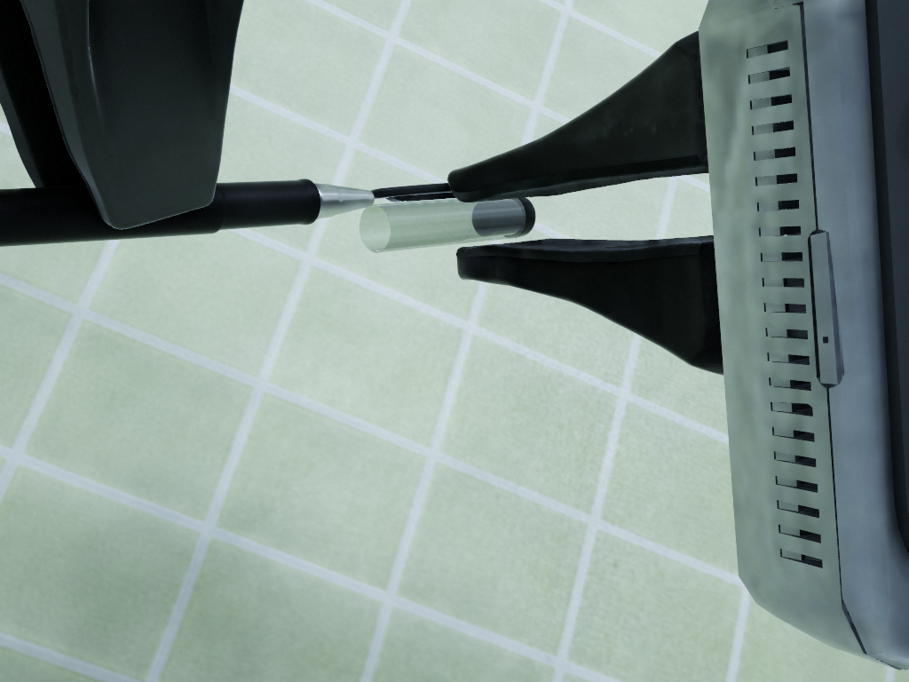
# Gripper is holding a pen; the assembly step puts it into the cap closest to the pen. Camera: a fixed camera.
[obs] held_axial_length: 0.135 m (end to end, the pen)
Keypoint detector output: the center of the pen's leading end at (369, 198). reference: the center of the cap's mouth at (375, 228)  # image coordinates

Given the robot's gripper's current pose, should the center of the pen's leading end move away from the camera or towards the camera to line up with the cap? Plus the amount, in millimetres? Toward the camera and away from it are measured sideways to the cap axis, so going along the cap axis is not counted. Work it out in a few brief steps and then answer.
Leading end at (369, 198), cap at (375, 228)
Gap along the axis ≈ 5.3 mm
Pushed straight in, it lands at (390, 197)
Its miss has a component of 17.8 px towards the camera
Scale that way ≈ 3.35 px/mm
Offset = 17.8 / 3.35 = 5.3 mm
So: away, 5.3 mm
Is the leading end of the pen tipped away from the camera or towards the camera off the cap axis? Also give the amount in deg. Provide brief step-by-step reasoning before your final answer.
If it were straight, the pen would be seen about 49° from end-on
It's seen about 49° from end-on
Its tail end leans 49 - 49 = 0°
So: 0°
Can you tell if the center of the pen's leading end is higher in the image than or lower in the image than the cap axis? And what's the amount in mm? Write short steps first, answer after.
Leading end at (369, 198), cap at (375, 228)
Gap along the axis ≈ 5.3 mm
Pushed straight in, it lands at (390, 197)
Its miss has a component of 30.2 px up in the image
Scale that way ≈ 5.08 px/mm
Offset = 30.2 / 5.08 = 5.9 mm
So: higher, 5.9 mm
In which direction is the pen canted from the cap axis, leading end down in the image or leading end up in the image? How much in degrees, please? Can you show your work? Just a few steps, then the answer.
Leading end at (369, 198)
50 mm back along its center line: (144, 209)
If it were straight, that would be at (145, 212)
The difference has a component of 2.8 px up in the image
At about 5.97 px/mm, that's 2.8 / 5.97 = 0.5 mm
Its tail end leans asin(0.5 / 50) = 1° that way, so its leading end points down in the image
So: down, 1°
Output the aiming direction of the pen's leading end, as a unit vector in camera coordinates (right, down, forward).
[0.72, -0.11, 0.69]
